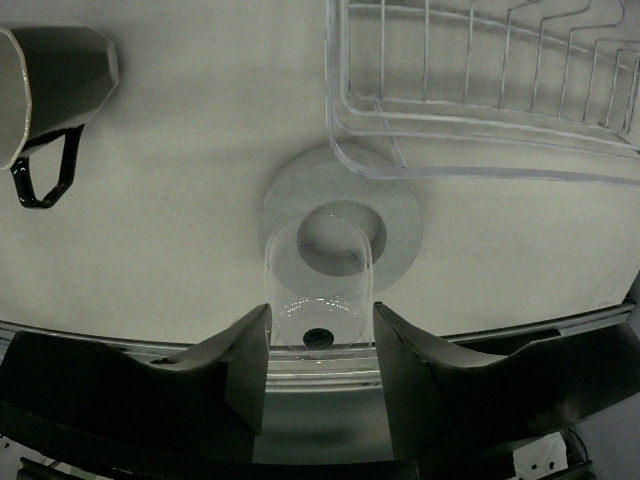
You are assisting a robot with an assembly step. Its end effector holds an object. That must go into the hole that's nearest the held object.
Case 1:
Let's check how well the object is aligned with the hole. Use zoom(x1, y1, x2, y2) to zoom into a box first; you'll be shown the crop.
zoom(160, 140, 440, 420)
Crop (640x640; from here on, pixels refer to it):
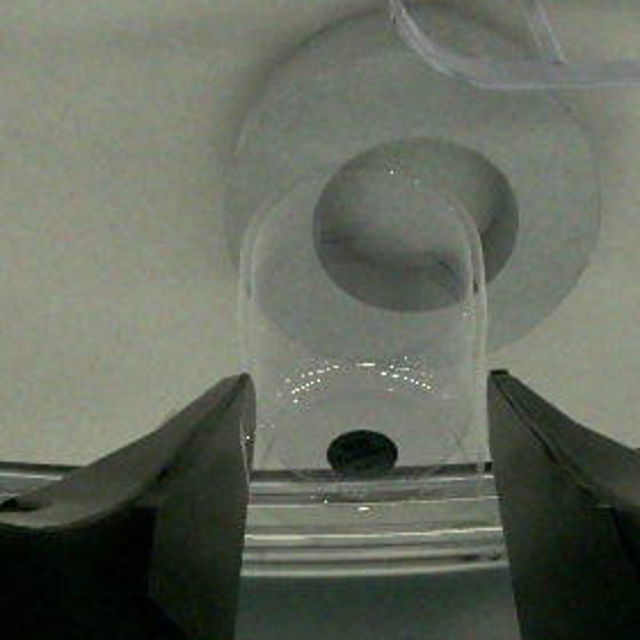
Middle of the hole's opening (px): [416, 231]
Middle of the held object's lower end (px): [361, 270]
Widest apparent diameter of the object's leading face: 242 px
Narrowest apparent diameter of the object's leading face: 206 px
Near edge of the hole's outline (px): [409, 137]
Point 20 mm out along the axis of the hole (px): [422, 268]
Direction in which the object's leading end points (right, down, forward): [-0.01, -0.48, 0.88]
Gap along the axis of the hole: 35.7 mm
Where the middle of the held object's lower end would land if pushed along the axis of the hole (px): [359, 201]
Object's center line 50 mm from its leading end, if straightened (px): [366, 409]

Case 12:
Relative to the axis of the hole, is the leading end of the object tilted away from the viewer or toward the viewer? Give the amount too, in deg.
Away, 4 deg

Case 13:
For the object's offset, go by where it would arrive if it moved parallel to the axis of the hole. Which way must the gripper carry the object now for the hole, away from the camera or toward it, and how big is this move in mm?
Away from the camera, 12.8 mm.

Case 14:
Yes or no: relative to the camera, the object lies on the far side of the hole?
No
